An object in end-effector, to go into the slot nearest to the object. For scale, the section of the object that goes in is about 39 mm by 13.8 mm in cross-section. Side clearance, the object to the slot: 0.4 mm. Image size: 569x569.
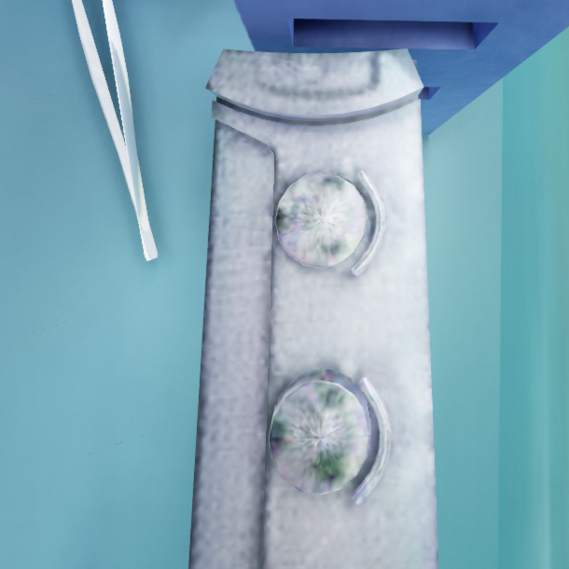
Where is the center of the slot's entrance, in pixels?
(390, 35)
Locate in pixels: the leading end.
(318, 59)
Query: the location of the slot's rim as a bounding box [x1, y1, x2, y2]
[287, 18, 499, 49]
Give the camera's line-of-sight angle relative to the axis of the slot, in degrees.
68°
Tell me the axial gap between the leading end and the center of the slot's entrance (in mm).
5.3 mm
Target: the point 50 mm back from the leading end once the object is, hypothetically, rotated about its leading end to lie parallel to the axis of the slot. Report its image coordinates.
(315, 341)
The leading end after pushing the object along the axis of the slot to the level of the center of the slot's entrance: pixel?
(318, 34)
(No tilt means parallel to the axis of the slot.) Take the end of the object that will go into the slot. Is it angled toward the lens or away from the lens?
Toward the lens
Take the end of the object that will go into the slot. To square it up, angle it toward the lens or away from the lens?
Away from the lens
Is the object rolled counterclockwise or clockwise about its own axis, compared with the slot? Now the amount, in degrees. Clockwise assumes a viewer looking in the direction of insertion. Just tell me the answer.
counterclockwise, 3°
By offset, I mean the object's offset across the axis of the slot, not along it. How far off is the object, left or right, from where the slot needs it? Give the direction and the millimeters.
14.4 mm left
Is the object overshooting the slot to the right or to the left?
left
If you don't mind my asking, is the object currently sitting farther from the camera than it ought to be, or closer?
closer
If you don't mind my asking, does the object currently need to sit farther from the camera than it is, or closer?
farther
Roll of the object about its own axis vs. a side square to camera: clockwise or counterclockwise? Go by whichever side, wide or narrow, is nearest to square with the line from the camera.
counterclockwise
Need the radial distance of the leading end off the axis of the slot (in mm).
14.4 mm
